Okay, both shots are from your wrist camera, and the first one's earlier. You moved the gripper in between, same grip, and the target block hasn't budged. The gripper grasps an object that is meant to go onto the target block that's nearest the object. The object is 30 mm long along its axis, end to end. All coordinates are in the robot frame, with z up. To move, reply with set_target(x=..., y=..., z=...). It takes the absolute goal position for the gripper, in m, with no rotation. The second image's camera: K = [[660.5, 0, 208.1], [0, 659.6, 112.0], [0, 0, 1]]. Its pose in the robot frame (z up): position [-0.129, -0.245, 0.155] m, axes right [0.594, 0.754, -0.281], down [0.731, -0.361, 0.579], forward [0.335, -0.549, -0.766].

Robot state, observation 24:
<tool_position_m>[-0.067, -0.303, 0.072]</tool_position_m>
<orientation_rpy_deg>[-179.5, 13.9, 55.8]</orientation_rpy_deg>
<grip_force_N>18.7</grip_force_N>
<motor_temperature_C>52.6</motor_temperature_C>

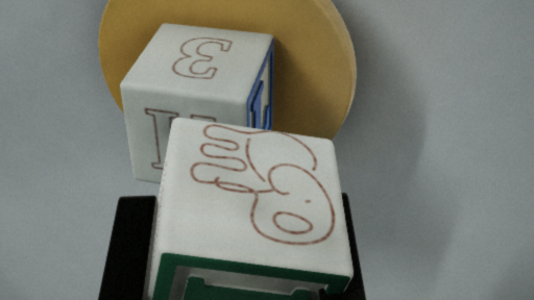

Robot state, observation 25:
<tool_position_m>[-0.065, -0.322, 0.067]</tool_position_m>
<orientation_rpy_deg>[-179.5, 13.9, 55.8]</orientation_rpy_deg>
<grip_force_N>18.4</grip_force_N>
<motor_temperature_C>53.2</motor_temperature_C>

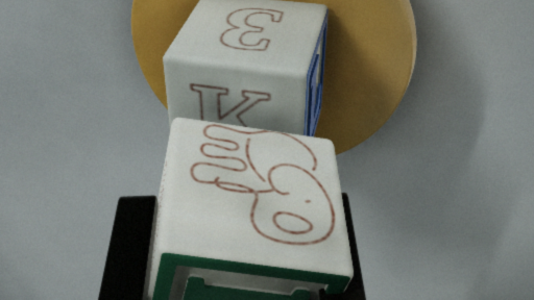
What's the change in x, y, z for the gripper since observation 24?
[0.002, -0.019, -0.005]
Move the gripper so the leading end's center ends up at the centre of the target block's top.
set_target(x=-0.070, y=-0.324, z=0.053)
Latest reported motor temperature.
53.2 C
